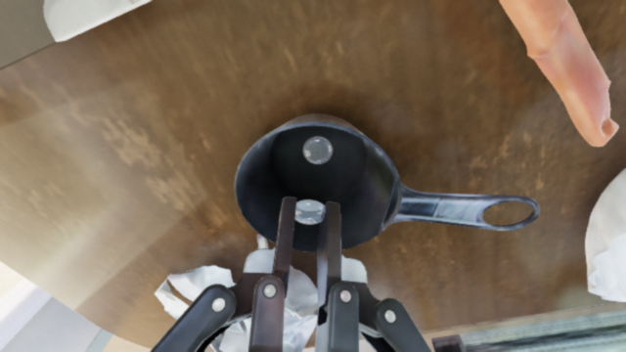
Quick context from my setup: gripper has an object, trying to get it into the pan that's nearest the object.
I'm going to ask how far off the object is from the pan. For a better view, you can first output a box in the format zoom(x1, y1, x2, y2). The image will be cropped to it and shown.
zoom(160, 52, 460, 352)
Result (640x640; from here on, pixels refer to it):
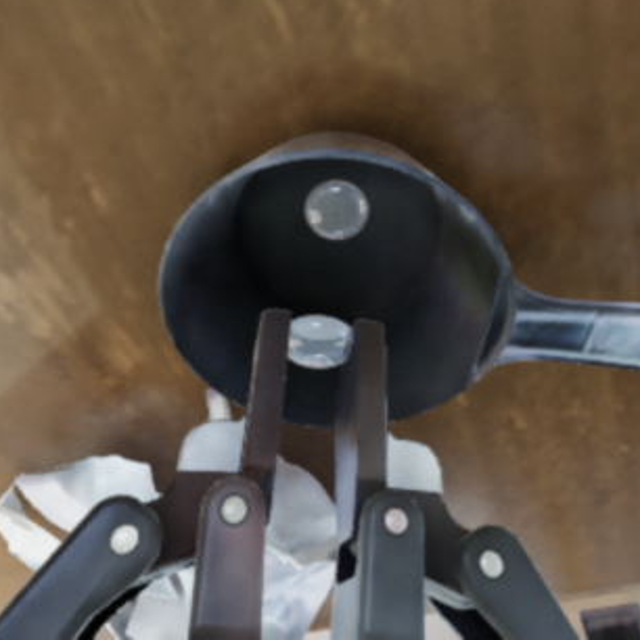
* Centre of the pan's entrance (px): (334, 311)
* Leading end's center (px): (318, 328)
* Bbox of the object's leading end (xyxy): [282, 311, 354, 344]
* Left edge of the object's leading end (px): (282, 326)
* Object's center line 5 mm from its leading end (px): (317, 347)
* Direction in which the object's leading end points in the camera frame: [0.05, -0.83, 0.55]
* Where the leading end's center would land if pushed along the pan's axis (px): (320, 312)
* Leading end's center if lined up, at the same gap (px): (333, 328)
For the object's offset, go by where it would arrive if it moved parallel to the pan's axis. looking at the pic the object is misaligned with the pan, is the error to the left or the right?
to the left
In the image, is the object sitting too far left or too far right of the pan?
Left
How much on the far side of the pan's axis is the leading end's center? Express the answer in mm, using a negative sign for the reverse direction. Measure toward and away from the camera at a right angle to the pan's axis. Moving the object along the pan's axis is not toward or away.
1
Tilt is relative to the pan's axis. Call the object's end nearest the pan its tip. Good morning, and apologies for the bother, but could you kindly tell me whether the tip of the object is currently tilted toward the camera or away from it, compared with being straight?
Toward
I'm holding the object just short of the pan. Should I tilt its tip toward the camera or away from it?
Away from the camera.
